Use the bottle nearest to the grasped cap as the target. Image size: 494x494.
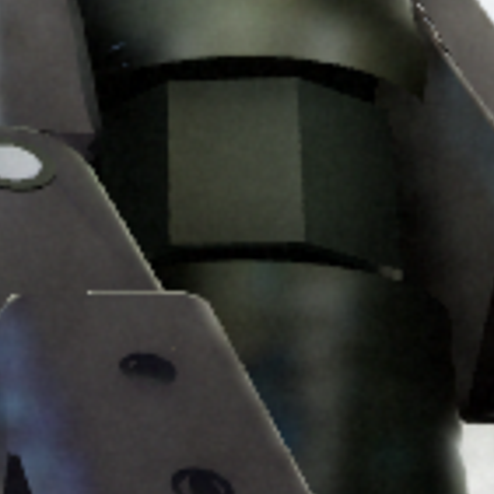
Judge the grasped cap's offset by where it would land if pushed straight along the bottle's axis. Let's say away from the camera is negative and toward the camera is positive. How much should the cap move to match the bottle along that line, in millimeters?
-3.1 mm

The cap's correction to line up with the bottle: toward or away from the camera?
Away
